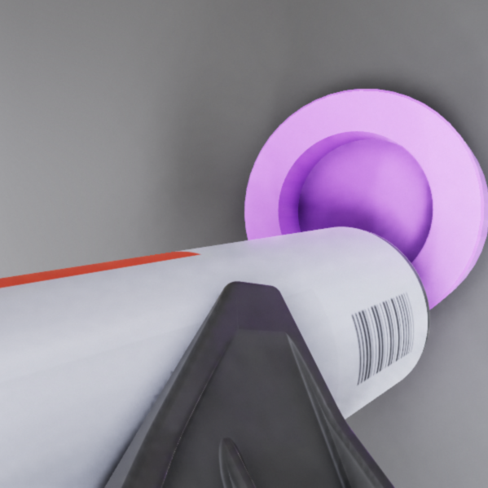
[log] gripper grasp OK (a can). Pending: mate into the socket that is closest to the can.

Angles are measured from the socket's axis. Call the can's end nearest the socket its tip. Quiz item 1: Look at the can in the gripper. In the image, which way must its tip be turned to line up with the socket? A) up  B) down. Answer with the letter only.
B
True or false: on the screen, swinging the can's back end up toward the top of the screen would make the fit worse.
False
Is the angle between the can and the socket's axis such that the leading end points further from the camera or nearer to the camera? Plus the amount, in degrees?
Nearer, 13.2 degrees
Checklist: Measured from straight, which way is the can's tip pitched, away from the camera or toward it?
The tip is pitched 13.2° toward the camera.
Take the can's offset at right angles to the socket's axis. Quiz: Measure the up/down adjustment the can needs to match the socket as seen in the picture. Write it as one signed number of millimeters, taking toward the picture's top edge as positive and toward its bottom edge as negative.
+31.6 mm
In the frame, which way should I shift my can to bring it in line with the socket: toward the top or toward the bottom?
top
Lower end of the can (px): (351, 306)
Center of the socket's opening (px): (349, 209)
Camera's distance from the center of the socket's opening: 17.9 cm
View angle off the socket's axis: 17.1 degrees
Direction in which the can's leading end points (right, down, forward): [0.68, -0.08, 0.73]
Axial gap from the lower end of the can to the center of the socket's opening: 10.5 mm
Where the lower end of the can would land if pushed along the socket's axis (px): (360, 302)
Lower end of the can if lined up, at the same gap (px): (339, 209)
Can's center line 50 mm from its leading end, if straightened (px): (288, 335)
